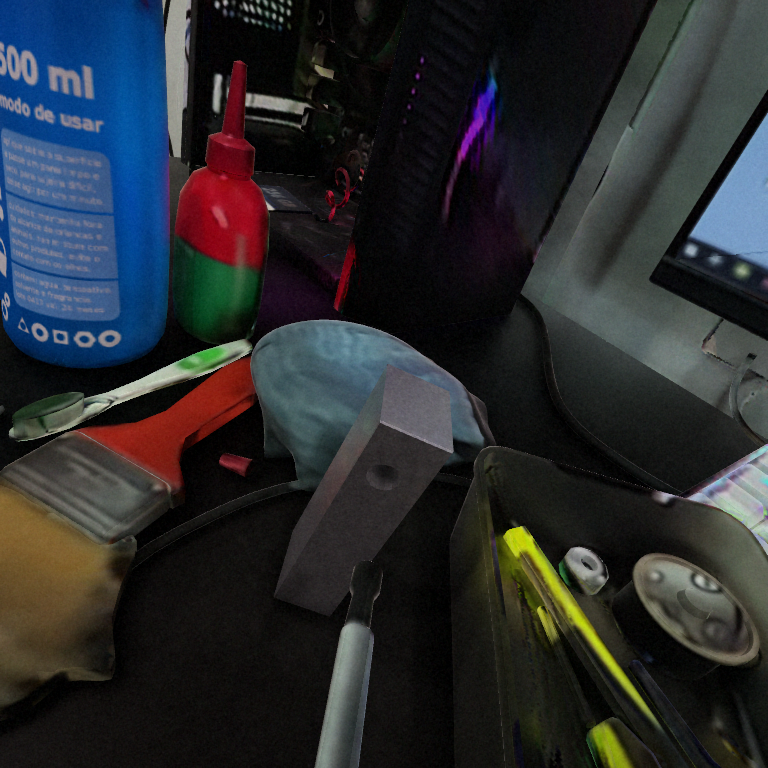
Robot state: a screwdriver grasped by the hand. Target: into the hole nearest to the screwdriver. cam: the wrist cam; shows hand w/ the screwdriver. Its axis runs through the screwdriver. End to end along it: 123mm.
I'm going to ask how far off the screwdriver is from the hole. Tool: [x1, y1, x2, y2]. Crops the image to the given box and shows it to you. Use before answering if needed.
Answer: [140, 410, 490, 760]
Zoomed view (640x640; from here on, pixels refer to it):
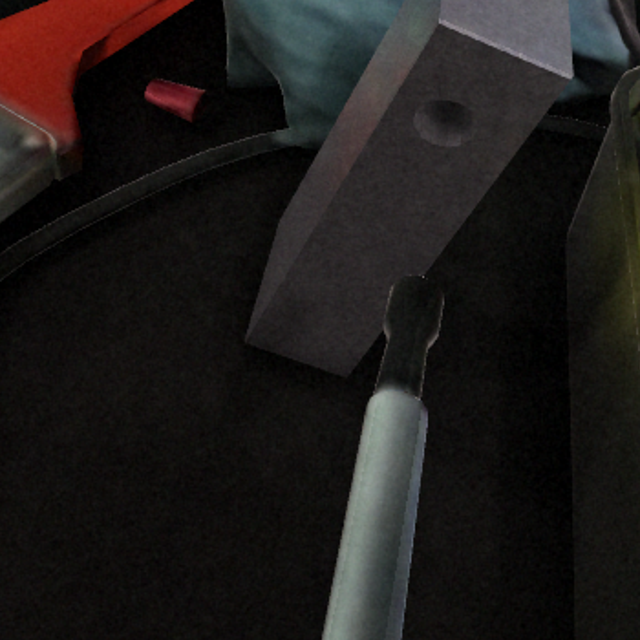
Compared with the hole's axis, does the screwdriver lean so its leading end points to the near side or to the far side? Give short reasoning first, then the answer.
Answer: If it were straight, the screwdriver would be seen about 54° from end-on
It's seen about 49° from end-on
Its tail end leans 54 - 49 = 5° to the near side, so its leading end points to the far side
Answer: far side
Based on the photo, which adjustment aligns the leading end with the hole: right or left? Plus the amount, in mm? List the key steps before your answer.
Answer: Leading end at [417, 291], hole at [445, 124]
Gap along the axis ≈ 26.4 mm
Pushed straight in, it lands at [437, 123]
Its miss has a component of 7.9 px left
Scale that way ≈ 7.41 px/mm
Offset = 7.9 / 7.41 = 1.1 mm
Answer: 1.1 mm right
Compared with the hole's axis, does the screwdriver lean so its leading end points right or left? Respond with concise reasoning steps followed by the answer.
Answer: Leading end at [417, 291]
30 mm back along its center line: [370, 589]
If it were straight, that would be at [380, 607]
The difference has a component of 11.6 px left
At about 12.38 px/mm, that's 11.6 / 12.38 = 0.9 mm
Its tail end leans asin(0.9 / 30) = 2° that way, so its leading end points right
Answer: right
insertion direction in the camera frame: [0.07, -0.54, 0.84]
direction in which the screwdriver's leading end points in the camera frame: [0.10, -0.45, 0.89]
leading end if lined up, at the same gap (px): [427, 292]
